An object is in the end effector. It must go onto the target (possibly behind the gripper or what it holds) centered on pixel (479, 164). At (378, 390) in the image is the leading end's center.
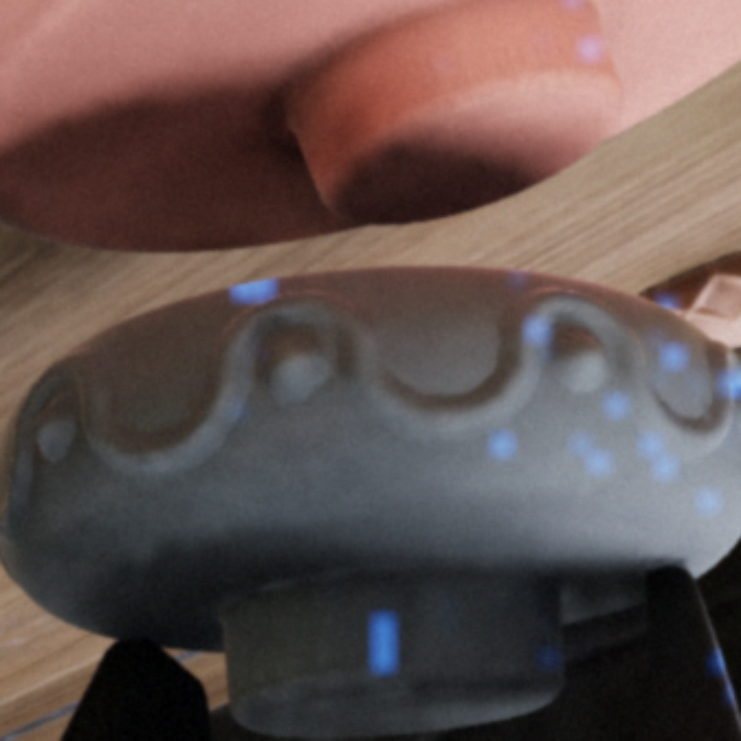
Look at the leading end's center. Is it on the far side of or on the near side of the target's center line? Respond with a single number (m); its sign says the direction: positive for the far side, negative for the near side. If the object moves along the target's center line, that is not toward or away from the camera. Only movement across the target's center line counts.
0.0082

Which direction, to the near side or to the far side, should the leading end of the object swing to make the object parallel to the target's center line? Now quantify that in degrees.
8.4° to the near side

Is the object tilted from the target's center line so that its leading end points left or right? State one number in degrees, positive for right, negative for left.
13.5

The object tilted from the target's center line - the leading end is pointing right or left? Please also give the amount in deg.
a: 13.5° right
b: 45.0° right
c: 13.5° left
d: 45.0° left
a

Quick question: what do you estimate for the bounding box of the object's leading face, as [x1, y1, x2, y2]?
[28, 250, 714, 486]

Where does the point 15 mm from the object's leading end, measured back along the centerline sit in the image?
(390, 568)

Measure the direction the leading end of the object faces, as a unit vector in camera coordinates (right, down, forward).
[-0.09, -0.92, 0.38]

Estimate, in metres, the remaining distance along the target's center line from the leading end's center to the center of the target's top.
0.0130 m

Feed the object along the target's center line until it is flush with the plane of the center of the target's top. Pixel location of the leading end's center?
(331, 249)
